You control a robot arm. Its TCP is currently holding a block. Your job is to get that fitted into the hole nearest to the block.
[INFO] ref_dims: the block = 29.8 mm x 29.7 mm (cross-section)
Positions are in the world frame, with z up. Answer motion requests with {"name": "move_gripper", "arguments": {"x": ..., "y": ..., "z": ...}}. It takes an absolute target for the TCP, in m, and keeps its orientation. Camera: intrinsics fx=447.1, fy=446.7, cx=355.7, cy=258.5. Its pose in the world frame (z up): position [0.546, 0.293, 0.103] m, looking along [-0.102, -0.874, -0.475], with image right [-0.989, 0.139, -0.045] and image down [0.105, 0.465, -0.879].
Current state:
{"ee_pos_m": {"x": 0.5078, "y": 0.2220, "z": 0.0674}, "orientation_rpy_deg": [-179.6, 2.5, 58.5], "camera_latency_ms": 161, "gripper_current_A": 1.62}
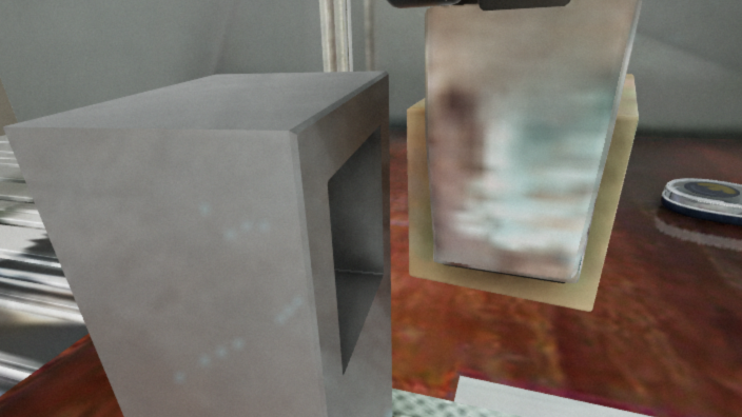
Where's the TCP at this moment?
{"x": 0.5078, "y": 0.2220, "z": 0.0674}
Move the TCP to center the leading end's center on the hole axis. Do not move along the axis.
{"name": "move_gripper", "arguments": {"x": 0.5144, "y": 0.2379, "z": 0.0602}}
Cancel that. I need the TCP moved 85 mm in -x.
{"name": "move_gripper", "arguments": {"x": 0.4228, "y": 0.2220, "z": 0.0674}}
